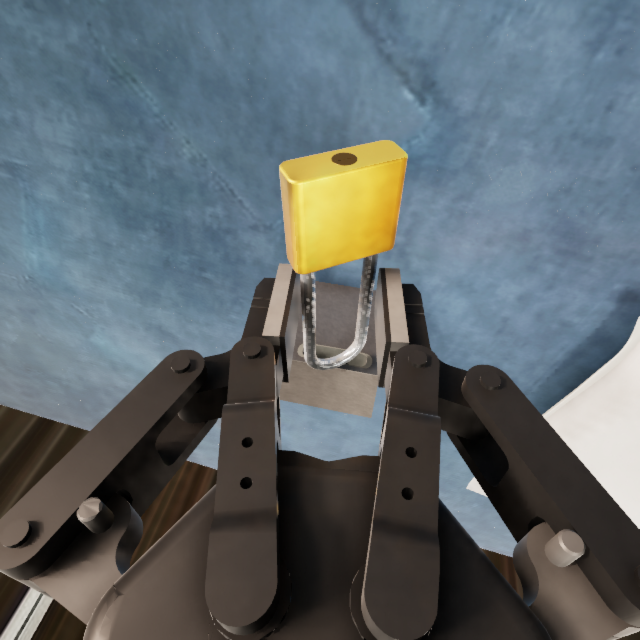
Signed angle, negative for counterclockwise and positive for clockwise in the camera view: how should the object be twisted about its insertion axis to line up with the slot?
35°

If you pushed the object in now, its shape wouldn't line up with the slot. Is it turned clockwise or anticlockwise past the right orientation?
It's turned anticlockwise past it.

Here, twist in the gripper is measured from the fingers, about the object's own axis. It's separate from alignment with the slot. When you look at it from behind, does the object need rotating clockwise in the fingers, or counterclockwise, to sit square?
clockwise

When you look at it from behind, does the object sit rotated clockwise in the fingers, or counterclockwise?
counterclockwise

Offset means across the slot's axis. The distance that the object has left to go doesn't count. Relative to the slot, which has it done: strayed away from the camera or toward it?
toward
